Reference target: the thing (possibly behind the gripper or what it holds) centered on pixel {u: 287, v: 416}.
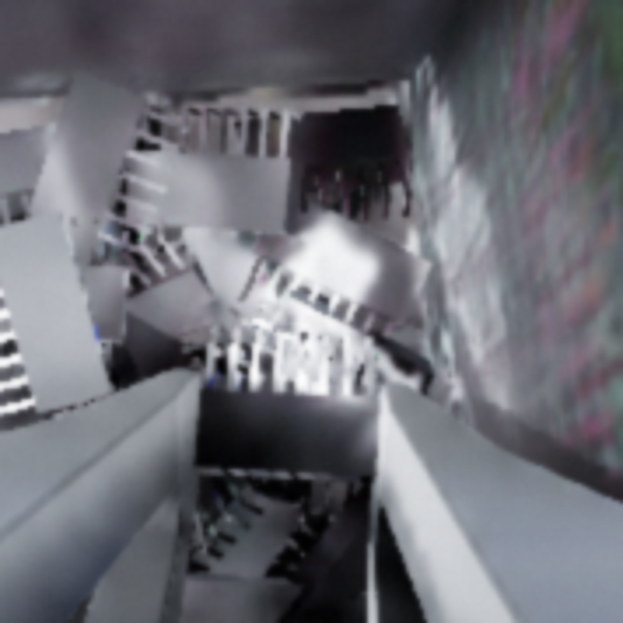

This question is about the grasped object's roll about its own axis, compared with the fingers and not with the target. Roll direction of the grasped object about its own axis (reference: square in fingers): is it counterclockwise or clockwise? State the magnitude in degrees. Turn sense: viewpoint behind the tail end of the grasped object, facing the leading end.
1 degree clockwise
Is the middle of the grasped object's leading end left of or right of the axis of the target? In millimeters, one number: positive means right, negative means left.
0.1
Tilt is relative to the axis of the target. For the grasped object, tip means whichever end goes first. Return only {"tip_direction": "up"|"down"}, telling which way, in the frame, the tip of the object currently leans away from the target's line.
{"tip_direction": "down"}
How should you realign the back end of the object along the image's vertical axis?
Tilt it down
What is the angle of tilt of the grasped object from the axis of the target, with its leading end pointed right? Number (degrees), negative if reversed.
13
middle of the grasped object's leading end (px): [291, 416]
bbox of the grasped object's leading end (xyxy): [195, 351, 384, 483]
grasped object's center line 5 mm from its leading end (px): [284, 406]
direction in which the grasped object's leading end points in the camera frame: [0.15, 0.16, 0.98]
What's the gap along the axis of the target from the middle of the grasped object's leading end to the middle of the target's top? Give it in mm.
Hard to tell when looking along the axis: probably 0 to 9 mm. A look from the side would help.
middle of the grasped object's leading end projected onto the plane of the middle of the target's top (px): [288, 415]
